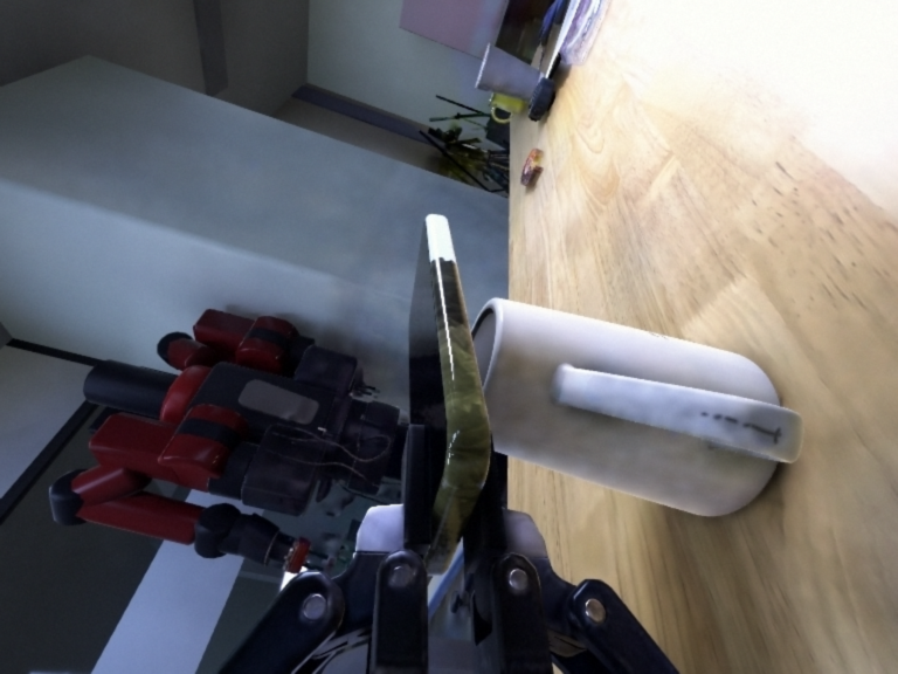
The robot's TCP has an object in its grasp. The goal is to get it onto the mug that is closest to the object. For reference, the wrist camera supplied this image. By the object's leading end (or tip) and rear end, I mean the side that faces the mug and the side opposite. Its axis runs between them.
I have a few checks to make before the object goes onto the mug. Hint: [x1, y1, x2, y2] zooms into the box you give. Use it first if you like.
[230, 194, 710, 674]
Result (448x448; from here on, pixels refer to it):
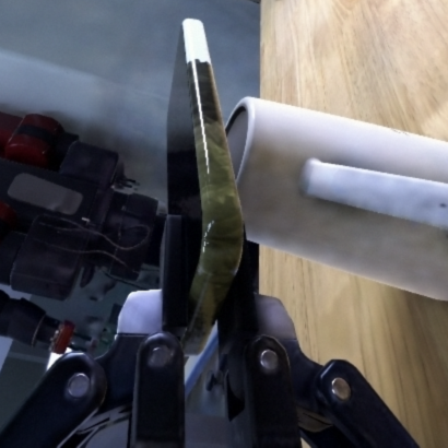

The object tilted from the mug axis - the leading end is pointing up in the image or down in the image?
up

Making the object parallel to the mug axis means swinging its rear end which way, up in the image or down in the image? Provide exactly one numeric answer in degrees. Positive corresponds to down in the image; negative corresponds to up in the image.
-11

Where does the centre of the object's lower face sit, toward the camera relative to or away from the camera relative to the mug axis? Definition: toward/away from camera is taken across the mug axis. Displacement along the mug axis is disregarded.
toward

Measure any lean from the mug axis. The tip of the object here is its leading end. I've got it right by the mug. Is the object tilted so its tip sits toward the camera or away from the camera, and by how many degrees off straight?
Tip away from the camera, 2°
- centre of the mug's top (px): [226, 160]
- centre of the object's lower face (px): [203, 153]
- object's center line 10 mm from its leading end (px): [182, 152]
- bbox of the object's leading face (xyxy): [184, 16, 254, 360]
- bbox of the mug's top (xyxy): [205, 96, 250, 226]
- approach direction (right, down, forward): [0.95, 0.27, 0.14]
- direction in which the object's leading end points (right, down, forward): [0.98, 0.09, 0.18]
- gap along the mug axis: 15 mm
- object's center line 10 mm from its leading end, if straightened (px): [182, 147]
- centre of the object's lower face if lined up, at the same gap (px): [198, 152]
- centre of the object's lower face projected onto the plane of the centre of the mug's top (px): [234, 162]
